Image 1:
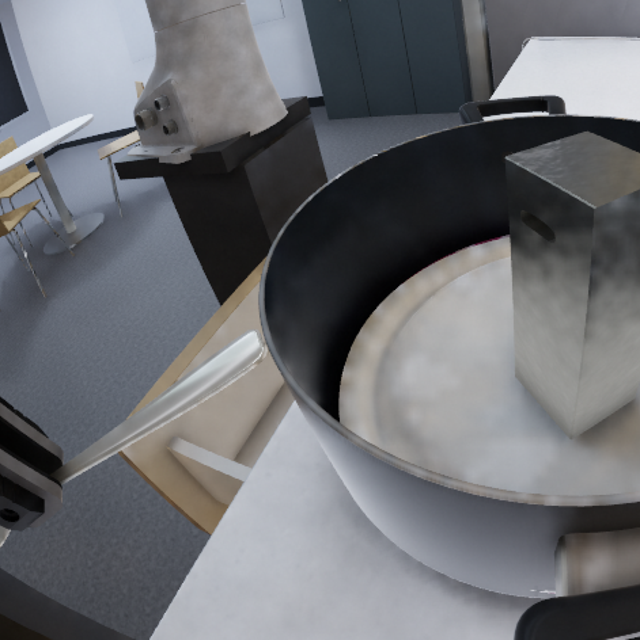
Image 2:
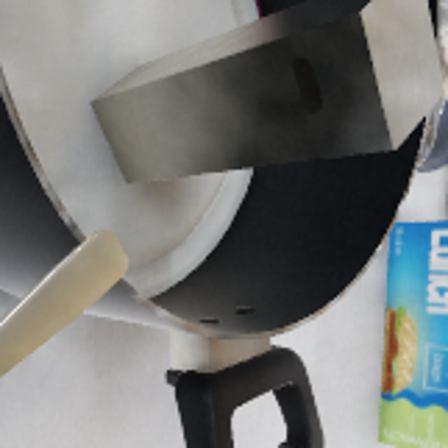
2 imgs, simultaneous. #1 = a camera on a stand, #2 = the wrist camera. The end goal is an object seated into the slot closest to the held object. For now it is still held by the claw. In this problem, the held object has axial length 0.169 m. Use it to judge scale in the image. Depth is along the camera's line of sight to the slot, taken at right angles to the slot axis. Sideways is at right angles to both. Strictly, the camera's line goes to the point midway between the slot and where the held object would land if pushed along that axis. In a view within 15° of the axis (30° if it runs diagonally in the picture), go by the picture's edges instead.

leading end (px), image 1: x=262, y=339
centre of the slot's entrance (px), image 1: x=537, y=225
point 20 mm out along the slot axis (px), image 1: x=482, y=247
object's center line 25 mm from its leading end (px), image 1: x=191, y=387
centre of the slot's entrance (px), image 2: x=308, y=85
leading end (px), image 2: x=119, y=245
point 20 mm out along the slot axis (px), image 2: x=274, y=117
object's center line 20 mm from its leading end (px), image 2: x=61, y=298
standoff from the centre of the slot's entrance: 87.7 mm
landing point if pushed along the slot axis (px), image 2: x=296, y=81
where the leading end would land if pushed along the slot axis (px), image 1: x=533, y=230
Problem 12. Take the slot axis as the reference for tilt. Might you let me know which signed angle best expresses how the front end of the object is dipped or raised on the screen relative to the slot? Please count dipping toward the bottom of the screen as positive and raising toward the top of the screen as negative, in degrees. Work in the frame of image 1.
-12.5°
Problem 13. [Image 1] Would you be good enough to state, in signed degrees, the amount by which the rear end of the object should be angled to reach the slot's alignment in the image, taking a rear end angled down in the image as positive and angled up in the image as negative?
-12.5°
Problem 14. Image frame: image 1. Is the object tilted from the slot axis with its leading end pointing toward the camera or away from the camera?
toward
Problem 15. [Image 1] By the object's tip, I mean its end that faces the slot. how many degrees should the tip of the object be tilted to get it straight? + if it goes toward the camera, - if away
-2.4°
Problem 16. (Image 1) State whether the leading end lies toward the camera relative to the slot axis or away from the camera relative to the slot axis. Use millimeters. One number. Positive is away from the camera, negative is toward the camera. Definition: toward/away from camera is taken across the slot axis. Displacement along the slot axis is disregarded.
3.6
